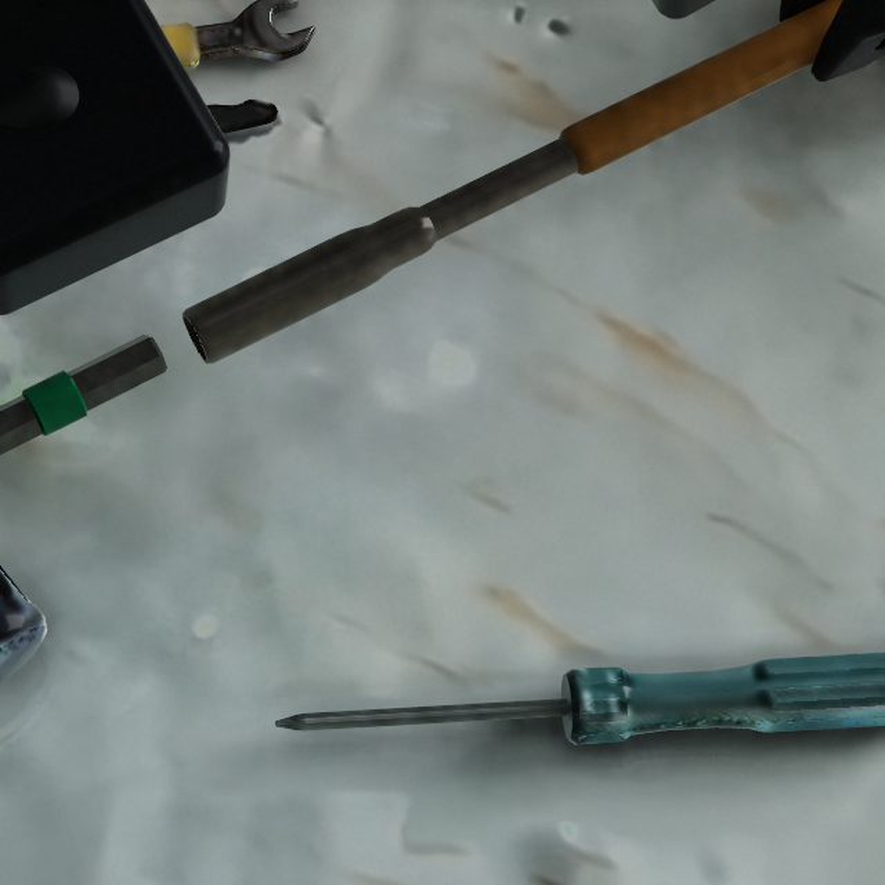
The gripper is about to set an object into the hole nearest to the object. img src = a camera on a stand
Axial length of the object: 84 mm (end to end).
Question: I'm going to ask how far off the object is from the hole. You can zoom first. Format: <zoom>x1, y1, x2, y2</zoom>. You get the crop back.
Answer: <zoom>0, 190, 280, 470</zoom>
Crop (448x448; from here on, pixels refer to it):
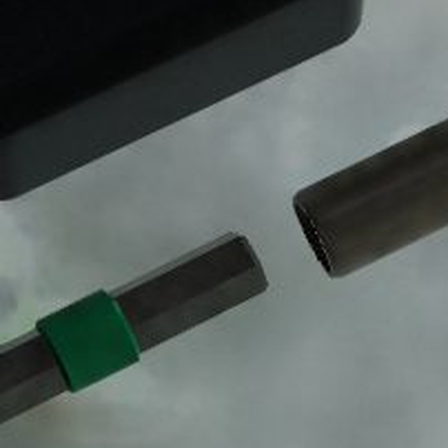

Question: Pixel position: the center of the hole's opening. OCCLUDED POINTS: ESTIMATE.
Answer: [312, 238]

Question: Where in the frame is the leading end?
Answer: [253, 258]

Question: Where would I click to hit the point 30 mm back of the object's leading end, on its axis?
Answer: [40, 364]

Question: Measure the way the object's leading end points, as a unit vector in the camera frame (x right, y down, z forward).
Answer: [0.86, -0.45, 0.23]

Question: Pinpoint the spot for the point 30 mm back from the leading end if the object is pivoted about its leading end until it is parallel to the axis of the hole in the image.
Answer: [39, 363]

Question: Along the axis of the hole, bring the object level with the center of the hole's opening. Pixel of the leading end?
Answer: [304, 233]

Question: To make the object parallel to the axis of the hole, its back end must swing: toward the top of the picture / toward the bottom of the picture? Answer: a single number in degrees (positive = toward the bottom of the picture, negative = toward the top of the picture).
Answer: -0.4

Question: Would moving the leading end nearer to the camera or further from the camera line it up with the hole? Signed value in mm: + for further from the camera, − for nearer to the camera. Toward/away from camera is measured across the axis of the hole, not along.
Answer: -5.8

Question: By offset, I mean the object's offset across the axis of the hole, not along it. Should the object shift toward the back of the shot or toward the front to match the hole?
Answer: Toward the front
